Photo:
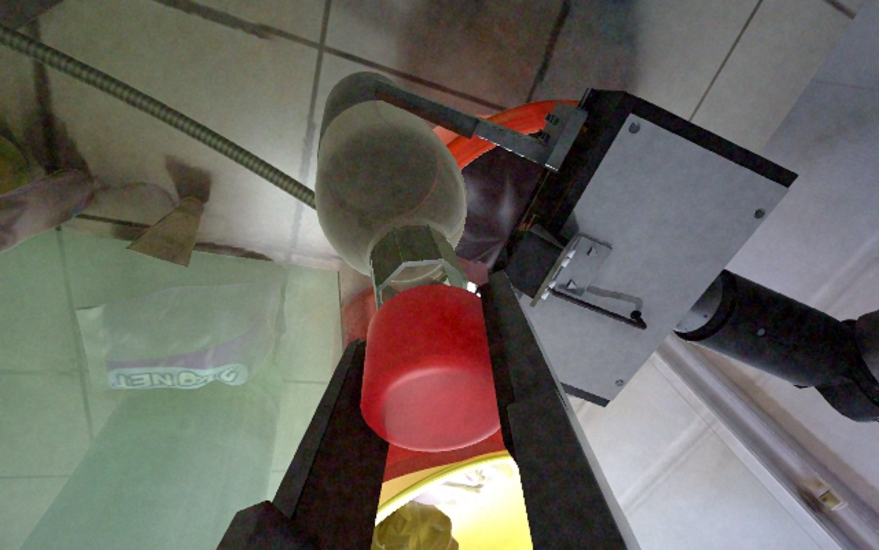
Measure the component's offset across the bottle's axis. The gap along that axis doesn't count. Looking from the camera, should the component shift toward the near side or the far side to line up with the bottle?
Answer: Near side
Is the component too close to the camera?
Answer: No.
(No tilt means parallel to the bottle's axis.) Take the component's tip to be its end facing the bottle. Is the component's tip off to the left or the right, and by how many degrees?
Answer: The right, 9°
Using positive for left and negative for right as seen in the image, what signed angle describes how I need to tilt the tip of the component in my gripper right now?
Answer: 9°
